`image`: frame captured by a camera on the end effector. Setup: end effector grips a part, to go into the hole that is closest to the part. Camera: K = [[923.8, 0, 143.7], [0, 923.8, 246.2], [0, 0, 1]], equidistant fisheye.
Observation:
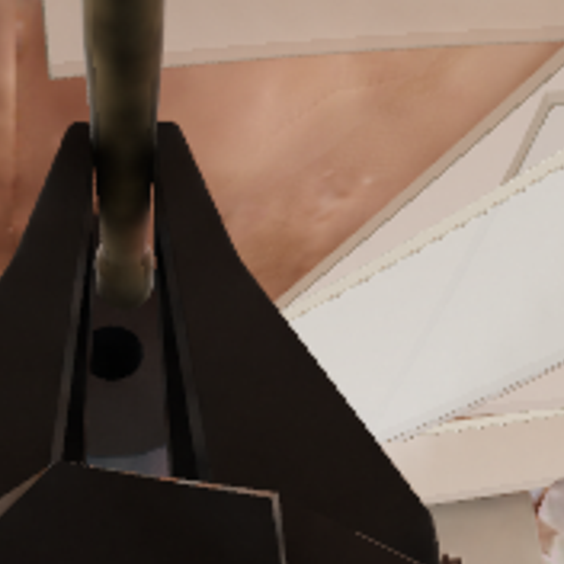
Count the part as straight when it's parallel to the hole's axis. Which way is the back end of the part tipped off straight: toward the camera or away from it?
The back end is tipped toward the camera.

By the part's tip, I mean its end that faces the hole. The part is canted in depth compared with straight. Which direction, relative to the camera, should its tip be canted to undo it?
Toward the camera

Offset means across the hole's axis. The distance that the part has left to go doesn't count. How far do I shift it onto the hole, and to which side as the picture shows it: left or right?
2 mm to the left

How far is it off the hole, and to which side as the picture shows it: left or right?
2 mm to the right

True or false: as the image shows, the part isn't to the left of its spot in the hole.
True

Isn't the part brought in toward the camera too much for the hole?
No

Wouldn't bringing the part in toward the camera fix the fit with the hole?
Yes

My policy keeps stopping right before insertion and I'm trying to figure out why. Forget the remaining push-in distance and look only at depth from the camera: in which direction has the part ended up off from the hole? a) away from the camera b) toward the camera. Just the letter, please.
a
